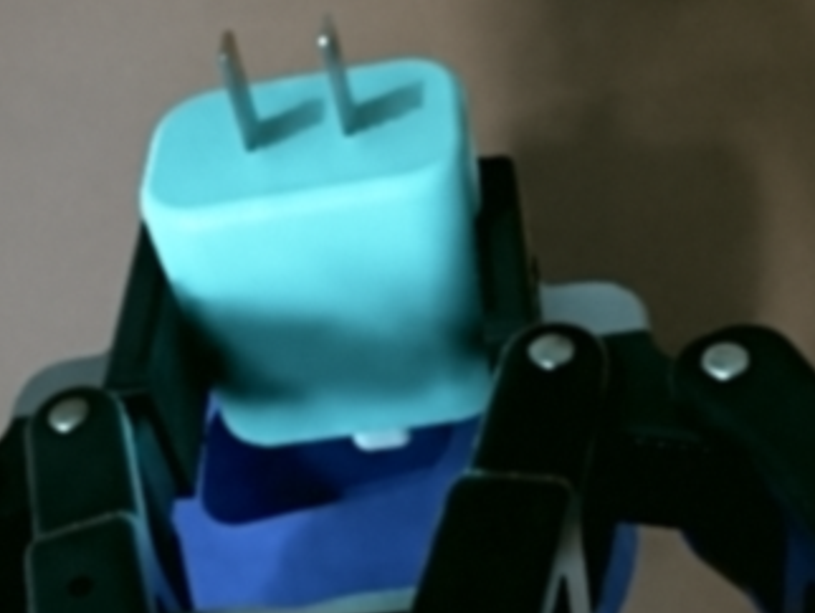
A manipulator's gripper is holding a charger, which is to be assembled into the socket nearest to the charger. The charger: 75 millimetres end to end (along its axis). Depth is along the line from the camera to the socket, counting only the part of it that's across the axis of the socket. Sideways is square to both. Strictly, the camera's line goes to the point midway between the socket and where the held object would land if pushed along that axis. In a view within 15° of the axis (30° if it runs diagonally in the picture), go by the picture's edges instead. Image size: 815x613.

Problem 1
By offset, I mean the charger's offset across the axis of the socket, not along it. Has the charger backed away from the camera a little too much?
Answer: No
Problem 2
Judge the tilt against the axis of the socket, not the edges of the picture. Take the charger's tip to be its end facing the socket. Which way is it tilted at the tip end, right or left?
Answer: left
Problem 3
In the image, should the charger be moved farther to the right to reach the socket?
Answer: No
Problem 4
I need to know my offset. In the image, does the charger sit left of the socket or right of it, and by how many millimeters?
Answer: Right of it, 8 mm
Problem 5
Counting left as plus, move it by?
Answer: 8 mm
